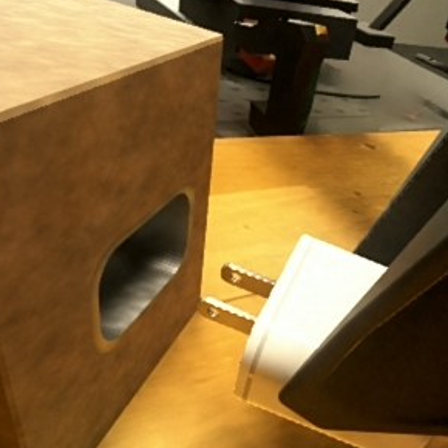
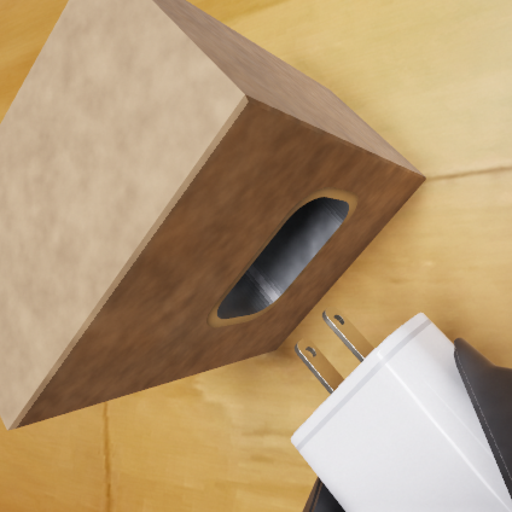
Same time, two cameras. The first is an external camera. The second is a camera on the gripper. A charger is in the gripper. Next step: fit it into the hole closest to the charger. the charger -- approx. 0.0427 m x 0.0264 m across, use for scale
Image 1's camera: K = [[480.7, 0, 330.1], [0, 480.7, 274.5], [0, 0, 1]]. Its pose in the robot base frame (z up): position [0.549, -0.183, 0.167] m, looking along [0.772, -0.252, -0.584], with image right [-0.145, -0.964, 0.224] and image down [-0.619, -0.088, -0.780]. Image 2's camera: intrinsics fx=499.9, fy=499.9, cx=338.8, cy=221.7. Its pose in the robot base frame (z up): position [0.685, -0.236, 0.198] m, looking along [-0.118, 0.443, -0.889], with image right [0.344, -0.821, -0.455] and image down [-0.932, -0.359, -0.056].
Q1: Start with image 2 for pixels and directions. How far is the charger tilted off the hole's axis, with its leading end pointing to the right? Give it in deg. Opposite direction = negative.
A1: -1
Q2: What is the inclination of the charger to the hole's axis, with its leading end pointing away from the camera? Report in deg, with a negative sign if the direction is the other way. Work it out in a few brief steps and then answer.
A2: If it were straight, the charger would be seen about 75° from end-on
It's seen about 79° from end-on
Its rear end leans 79 - 75 = 4° further from the camera, so its leading end points nearer to the camera
Answer: -4
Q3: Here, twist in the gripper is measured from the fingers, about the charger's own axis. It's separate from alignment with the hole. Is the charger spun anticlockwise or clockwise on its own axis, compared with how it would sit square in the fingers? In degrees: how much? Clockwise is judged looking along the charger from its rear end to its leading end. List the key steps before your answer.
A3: Across its leading end, its midline runs from [297, 343] to [328, 307]
Square in the fingers, that would run from [293, 345] to [331, 306]
So it's rolled about 16° anticlockwise
Answer: 16° anticlockwise
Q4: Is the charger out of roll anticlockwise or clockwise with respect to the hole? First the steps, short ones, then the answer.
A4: Across its leading end, its midline runs from [297, 343] to [328, 307]
Matched to the hole, that would run from [295, 344] to [330, 306]
So it's rolled about 9° anticlockwise
Answer: Anticlockwise
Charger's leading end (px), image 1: [210, 286]
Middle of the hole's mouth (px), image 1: [150, 262]
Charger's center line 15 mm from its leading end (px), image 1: [266, 309]
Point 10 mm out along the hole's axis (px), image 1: [186, 274]
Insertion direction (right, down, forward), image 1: [-0.95, -0.31, 0.05]
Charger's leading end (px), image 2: [312, 325]
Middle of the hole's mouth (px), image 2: [285, 260]
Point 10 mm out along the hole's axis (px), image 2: [308, 287]
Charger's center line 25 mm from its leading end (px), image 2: [381, 405]
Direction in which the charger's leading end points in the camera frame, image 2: [-0.66, -0.69, 0.30]
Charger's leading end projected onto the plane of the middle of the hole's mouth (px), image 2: [269, 273]
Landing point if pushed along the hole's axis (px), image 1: [140, 263]
